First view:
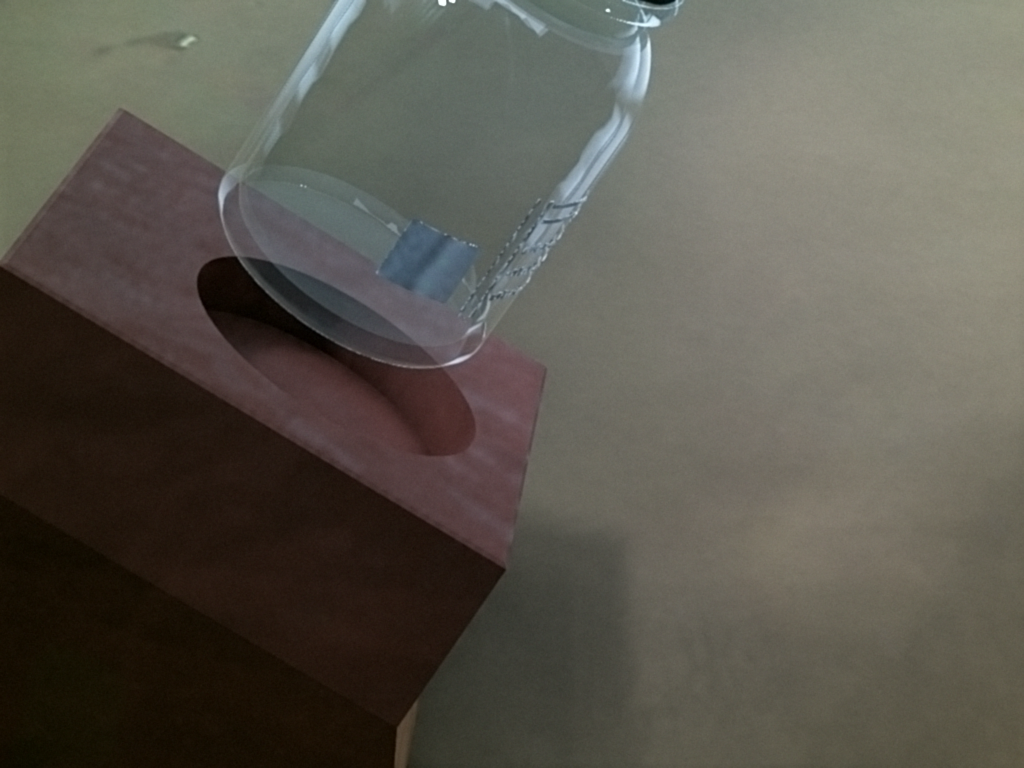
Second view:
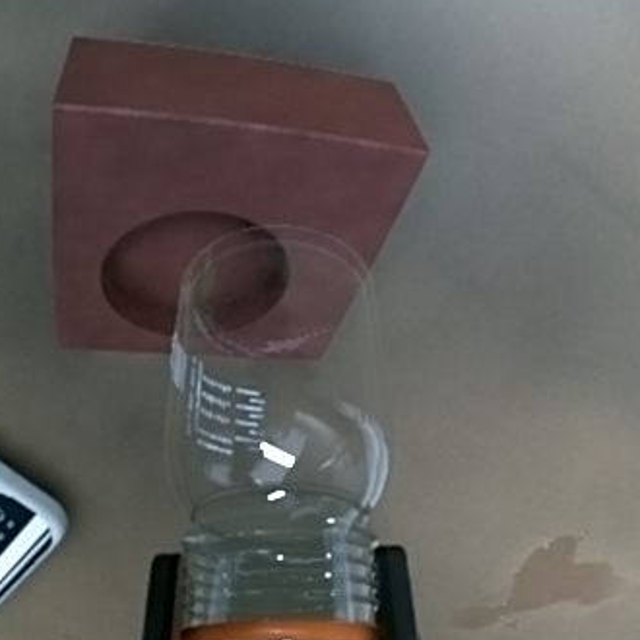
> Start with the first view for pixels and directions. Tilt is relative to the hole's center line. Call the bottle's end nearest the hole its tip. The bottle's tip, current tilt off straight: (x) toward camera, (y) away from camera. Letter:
y
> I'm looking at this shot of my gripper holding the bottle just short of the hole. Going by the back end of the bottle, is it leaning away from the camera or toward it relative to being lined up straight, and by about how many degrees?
Toward the camera, 7°
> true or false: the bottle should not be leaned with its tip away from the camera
true
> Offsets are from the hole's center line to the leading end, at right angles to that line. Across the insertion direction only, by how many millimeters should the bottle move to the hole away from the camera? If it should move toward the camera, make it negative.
-23 mm
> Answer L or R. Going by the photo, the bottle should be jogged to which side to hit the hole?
R
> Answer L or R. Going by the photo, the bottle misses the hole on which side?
L
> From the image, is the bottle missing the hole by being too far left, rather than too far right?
Yes
